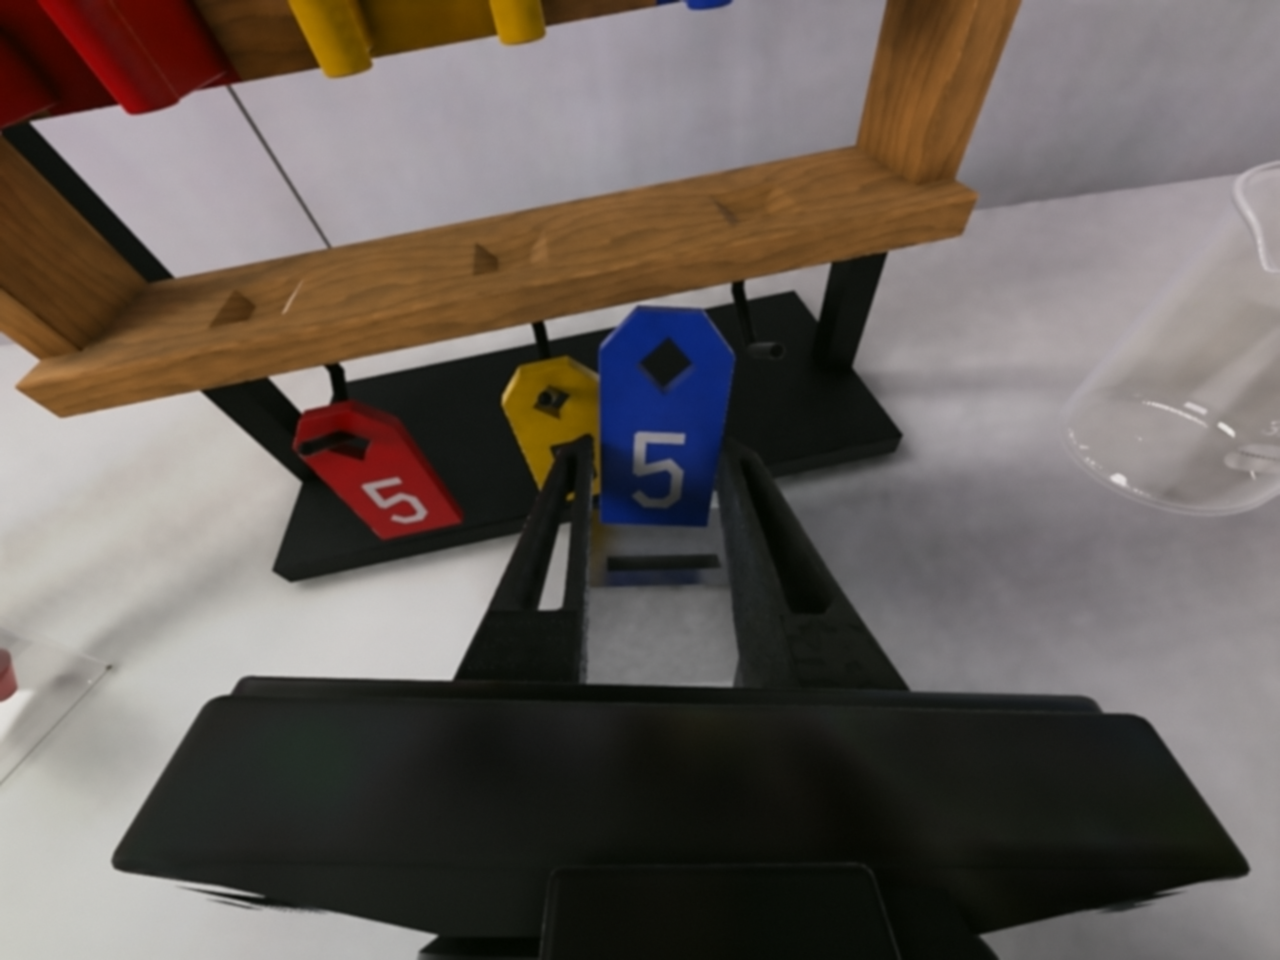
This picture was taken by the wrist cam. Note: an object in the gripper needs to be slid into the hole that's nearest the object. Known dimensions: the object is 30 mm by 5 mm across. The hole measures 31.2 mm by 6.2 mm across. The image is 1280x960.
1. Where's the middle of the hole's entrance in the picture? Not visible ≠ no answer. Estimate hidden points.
(663, 562)

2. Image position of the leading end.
(653, 520)

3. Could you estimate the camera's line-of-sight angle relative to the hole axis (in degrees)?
50

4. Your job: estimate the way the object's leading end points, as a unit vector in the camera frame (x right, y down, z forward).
[-0.04, 0.83, 0.56]

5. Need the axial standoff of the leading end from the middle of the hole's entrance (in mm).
7.5

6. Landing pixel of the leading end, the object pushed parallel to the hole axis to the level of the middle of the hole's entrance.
(652, 541)

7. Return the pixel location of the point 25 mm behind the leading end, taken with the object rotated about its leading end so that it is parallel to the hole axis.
(658, 440)

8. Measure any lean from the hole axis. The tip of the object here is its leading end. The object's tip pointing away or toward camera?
away

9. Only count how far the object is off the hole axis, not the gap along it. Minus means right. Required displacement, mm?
-3.5 mm

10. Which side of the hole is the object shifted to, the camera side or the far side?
The far side, 8.9 mm.

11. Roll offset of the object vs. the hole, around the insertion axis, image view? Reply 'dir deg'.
cw 5

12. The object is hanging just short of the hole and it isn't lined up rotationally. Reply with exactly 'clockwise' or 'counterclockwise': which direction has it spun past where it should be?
clockwise
